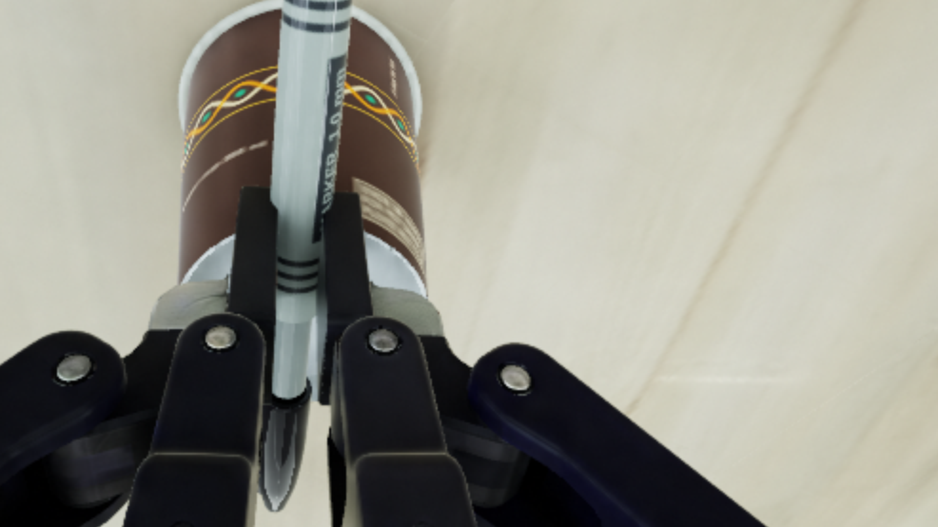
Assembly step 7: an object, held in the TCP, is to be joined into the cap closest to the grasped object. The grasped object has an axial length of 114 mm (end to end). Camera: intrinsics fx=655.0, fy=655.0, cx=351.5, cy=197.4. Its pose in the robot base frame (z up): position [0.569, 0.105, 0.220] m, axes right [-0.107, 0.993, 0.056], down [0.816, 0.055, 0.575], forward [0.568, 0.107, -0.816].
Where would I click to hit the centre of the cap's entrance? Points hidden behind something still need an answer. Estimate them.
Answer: (286, 387)
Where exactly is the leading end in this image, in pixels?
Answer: (287, 383)
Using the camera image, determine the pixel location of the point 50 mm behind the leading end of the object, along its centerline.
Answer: (300, 217)
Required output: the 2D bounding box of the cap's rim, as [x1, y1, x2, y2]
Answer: [265, 371, 307, 404]
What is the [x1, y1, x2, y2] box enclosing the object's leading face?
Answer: [268, 368, 305, 398]
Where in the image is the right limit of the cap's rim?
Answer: (307, 388)
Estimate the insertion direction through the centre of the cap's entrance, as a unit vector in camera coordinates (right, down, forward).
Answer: [-0.12, 0.82, 0.56]
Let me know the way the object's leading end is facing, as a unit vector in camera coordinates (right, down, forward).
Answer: [-0.11, 0.82, 0.56]
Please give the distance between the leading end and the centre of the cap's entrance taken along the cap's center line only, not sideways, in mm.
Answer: 3.8 mm
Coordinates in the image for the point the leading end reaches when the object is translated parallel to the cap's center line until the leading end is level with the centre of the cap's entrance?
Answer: (286, 393)
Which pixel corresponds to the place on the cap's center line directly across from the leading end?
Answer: (287, 377)
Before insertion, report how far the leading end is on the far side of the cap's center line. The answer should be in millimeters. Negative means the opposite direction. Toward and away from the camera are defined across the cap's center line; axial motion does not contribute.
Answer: -1.9
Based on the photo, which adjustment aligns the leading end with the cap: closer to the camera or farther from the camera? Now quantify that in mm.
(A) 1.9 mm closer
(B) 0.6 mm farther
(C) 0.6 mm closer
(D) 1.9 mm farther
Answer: D
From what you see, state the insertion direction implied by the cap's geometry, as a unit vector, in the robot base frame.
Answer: [1.00, -0.01, 0.01]
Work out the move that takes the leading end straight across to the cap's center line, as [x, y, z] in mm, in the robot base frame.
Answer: [0.0, 0.0, -1.9]
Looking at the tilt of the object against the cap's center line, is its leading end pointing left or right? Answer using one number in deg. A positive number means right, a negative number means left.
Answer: 1
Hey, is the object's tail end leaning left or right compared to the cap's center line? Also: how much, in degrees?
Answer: left, 1°
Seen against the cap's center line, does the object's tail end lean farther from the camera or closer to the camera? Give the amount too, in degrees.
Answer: 0°
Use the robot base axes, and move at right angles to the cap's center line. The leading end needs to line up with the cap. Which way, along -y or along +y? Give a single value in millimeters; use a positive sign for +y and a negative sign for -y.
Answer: 0.0
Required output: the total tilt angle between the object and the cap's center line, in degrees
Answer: 1°
